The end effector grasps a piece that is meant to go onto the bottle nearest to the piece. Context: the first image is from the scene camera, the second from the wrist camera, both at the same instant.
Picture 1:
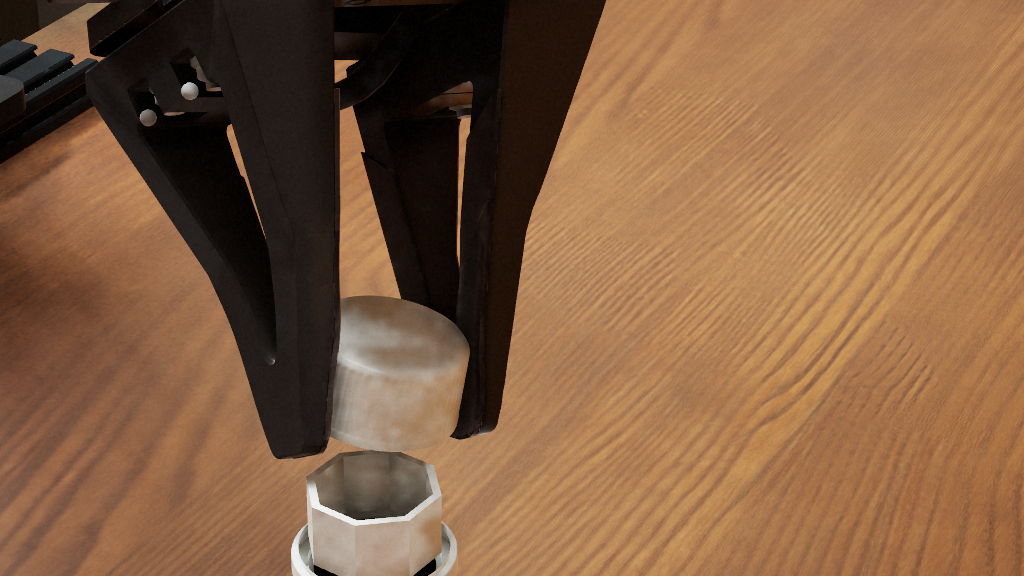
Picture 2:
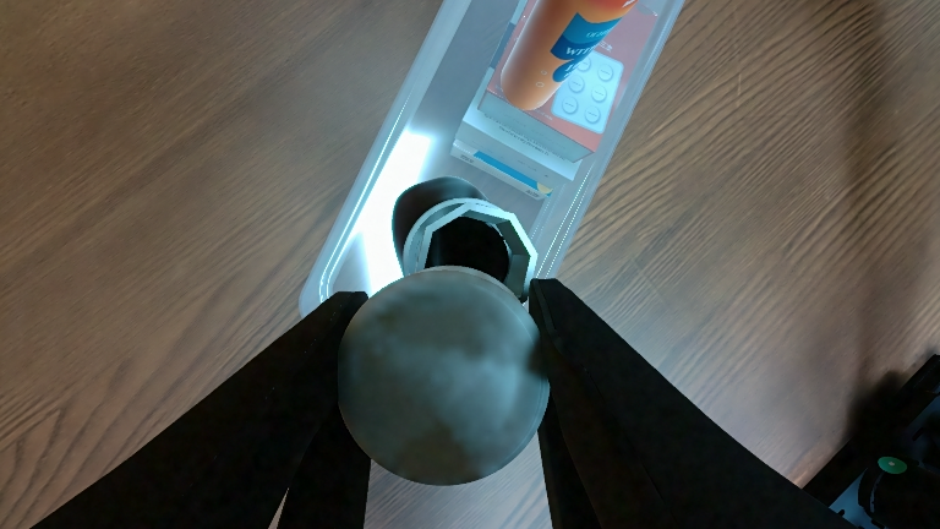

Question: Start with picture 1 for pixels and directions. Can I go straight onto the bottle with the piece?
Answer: Not yet. Swing the piece's rear end 10° to the left, pivoting on its leading end. Move the piece 0.7 mm to the left and 15.8 mm nearer to the camera. Then push it straight on.
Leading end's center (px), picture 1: [376, 407]
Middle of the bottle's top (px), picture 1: [373, 485]
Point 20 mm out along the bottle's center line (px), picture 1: [371, 389]
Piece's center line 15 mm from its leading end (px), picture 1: [390, 336]
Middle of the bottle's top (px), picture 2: [478, 265]
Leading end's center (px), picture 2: [450, 350]
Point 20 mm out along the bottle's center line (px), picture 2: [504, 272]
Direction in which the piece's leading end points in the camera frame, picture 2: [0.02, -0.01, 1.00]
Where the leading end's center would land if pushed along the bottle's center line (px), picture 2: [446, 340]
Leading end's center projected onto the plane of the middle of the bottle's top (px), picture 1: [376, 436]

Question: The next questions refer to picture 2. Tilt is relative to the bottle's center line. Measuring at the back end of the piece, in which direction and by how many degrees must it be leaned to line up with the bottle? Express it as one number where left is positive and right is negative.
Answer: -10°
